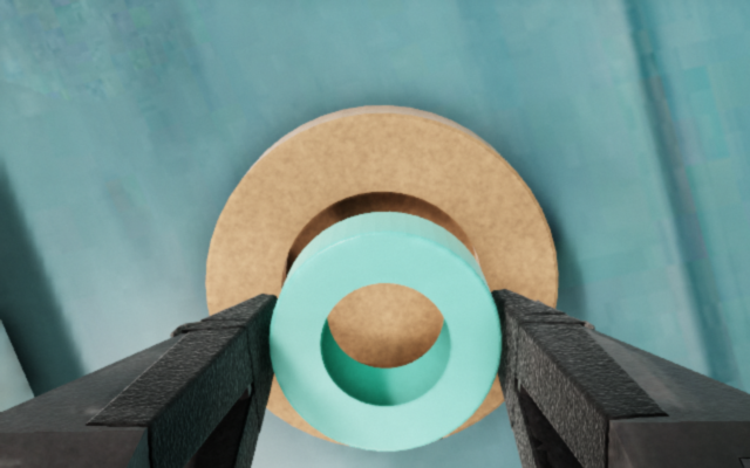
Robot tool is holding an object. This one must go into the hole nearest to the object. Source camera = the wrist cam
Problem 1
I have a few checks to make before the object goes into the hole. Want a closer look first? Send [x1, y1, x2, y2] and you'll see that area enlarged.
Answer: [180, 88, 560, 468]
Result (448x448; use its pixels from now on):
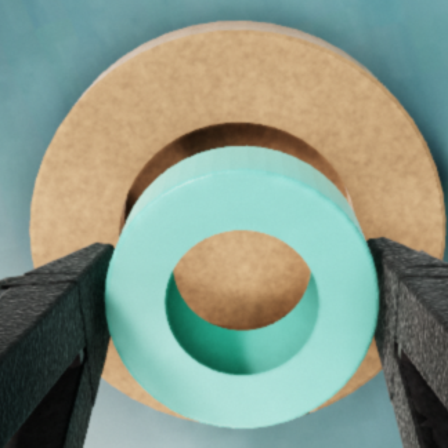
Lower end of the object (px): (242, 265)
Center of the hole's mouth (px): (238, 238)
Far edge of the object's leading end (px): (247, 380)
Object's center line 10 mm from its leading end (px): (241, 284)
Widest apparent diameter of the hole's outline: 238 px
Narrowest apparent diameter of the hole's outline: 225 px
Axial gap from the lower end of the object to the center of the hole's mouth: 2.2 cm
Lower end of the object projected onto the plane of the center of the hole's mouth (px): (240, 227)
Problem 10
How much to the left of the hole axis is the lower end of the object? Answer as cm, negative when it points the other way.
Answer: -0.1
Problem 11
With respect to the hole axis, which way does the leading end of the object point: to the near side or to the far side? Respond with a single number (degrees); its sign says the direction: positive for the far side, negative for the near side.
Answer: 1
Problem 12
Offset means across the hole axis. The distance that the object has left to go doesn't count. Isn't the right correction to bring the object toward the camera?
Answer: No
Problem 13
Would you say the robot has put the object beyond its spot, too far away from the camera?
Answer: No
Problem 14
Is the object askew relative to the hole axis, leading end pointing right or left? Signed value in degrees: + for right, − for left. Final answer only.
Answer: 1
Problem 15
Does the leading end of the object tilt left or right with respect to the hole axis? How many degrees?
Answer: 1° right
